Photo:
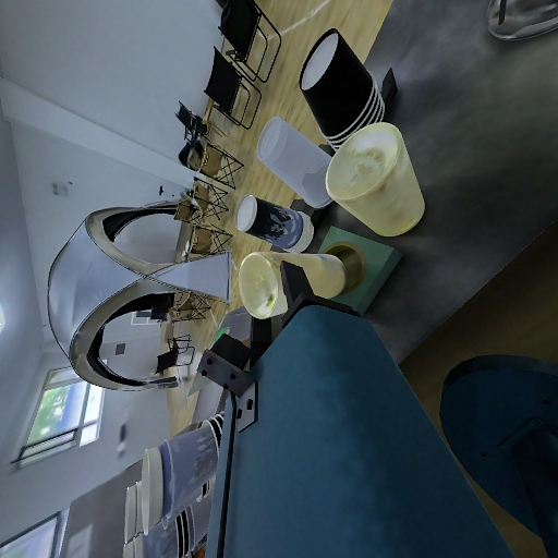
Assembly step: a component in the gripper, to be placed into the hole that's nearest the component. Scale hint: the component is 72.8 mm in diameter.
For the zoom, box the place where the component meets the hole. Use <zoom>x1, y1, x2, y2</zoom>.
<zoom>250, 210, 410, 370</zoom>
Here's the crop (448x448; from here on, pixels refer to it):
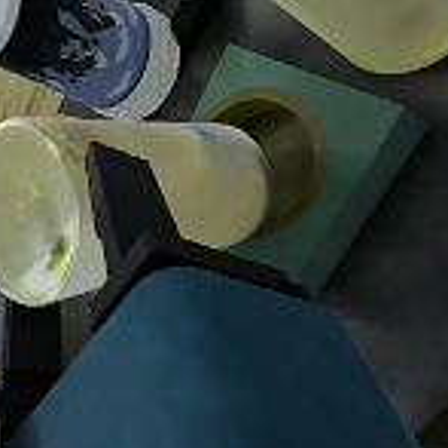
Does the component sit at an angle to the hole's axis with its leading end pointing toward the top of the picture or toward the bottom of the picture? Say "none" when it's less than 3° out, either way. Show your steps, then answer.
Leading end at (214, 185)
50 mm back along its center line: (164, 192)
If it were straight, that would be at (163, 178)
The difference has a component of 13.8 px toward the bottom of the picture
At about 1.9 px/mm, that's 13.8 / 1.9 = 7.3 mm
Its back end leans asin(7.3 / 50) = 8° that way, so its leading end points toward the top of the picture
Answer: up
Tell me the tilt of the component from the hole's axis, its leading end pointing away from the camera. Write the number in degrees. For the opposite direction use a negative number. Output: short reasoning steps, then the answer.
Leading end at (214, 185)
50 mm back along its center line: (164, 192)
If it were straight, that would be at (163, 178)
The difference has a component of 2.9 px nearer to the camera
At about 1.52 px/mm, that's 2.9 / 1.52 = 1.9 mm
Its back end leans asin(1.9 / 50) = 2° that way, so its leading end points further from the camera
Answer: 2
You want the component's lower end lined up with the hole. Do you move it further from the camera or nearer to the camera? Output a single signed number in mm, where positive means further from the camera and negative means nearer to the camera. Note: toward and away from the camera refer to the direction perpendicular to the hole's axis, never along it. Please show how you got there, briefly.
Leading end at (214, 185), hole at (247, 162)
Gap along the axis ≈ 8.2 mm
Pushed straight in, it lands at (221, 186)
Its miss has a component of 20.7 px further from the camera
Scale that way ≈ 1.51 px/mm
Offset = 20.7 / 1.51 = 13.7 mm
Answer: -13.7
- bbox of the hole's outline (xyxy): [193, 99, 313, 225]
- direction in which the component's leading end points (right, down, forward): [0.72, -0.08, 0.69]
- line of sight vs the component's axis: 31°
